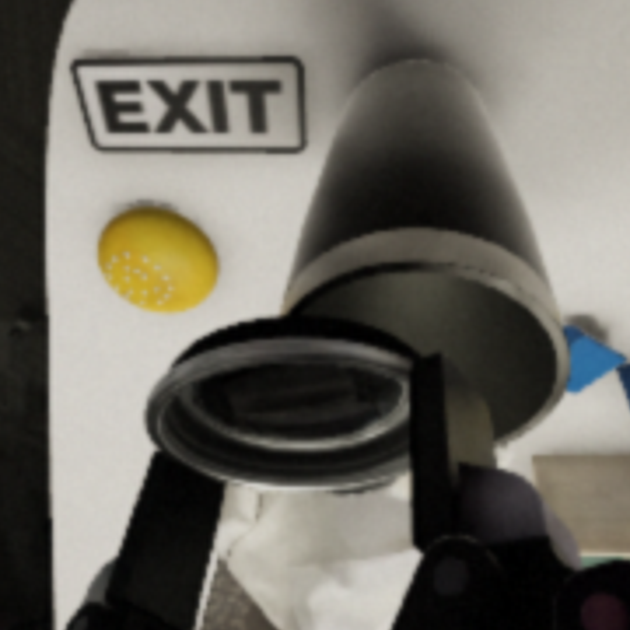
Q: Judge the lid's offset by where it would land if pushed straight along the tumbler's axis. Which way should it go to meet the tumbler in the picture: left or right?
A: Right
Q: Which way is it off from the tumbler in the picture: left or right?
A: Left
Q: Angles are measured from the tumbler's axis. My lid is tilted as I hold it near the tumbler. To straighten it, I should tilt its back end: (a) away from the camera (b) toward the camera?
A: b
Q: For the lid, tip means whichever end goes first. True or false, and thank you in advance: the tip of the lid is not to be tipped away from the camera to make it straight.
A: False
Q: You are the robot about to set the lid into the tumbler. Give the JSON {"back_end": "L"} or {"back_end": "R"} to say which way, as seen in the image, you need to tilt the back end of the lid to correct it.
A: {"back_end": "L"}
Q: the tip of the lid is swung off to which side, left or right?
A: left
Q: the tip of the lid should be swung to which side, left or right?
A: right
